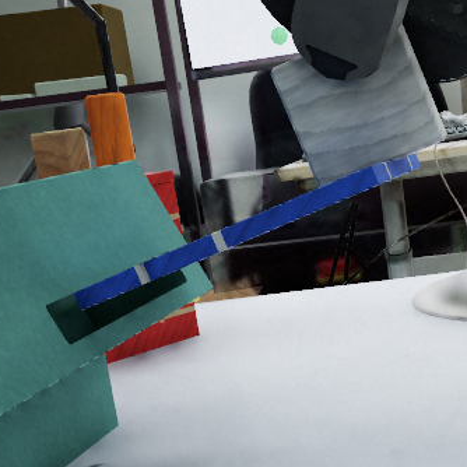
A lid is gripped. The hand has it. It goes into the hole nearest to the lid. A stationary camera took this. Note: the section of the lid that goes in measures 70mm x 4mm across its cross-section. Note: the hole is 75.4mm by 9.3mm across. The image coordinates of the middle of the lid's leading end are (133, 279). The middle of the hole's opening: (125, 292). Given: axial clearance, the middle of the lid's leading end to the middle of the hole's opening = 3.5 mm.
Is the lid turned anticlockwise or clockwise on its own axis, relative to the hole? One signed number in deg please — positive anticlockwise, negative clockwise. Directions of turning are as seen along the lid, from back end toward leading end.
-1
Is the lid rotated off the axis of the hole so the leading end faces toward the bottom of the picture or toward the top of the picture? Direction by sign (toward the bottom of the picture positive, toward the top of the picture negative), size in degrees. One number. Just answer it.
-7
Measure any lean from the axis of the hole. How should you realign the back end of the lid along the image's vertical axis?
Tilt it up
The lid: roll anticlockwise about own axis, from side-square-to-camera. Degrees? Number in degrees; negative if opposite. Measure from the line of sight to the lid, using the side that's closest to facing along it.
0
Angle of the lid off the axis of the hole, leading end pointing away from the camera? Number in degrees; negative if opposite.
-1
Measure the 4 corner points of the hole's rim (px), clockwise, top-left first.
(44, 306), (169, 250), (188, 281), (69, 345)
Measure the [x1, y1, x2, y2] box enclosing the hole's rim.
[44, 250, 188, 345]
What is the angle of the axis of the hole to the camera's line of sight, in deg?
66
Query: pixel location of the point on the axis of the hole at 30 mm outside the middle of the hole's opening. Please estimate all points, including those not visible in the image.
(230, 229)
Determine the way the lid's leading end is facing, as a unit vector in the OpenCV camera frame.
[-0.91, 0.35, 0.20]
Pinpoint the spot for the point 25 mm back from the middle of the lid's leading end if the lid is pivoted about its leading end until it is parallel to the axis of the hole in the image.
(220, 226)
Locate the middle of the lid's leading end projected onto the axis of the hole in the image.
(137, 284)
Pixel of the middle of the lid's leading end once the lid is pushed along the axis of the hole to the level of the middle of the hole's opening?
(121, 286)
